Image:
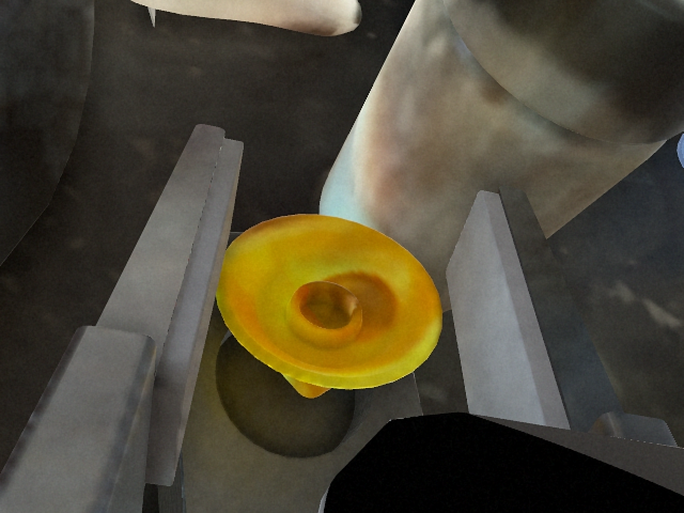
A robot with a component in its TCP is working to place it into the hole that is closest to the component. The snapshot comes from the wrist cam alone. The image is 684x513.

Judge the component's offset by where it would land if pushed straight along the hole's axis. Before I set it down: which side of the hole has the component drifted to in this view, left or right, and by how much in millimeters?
Right, 1.3 millimeters

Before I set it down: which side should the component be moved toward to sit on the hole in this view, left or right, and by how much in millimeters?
Left, 1.3 millimeters

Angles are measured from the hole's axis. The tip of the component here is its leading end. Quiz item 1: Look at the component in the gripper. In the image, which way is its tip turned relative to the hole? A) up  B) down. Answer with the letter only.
B

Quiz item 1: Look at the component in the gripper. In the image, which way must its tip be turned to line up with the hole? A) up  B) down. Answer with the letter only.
A

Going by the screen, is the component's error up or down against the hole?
The error is up on the screen.

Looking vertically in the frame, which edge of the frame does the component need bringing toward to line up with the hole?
The bottom edge

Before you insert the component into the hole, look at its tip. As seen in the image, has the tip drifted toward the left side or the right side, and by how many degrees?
The right side, 5 degrees

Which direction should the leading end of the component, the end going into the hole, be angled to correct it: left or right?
left
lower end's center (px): (312, 355)
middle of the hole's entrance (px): (297, 374)
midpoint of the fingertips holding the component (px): (351, 209)
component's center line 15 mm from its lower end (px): (329, 298)
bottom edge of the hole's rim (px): (294, 458)
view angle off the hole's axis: 24 degrees
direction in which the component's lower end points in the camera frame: [-0.22, 0.71, 0.67]
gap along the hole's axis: 4.7 mm
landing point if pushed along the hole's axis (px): (304, 363)
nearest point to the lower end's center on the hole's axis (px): (304, 366)
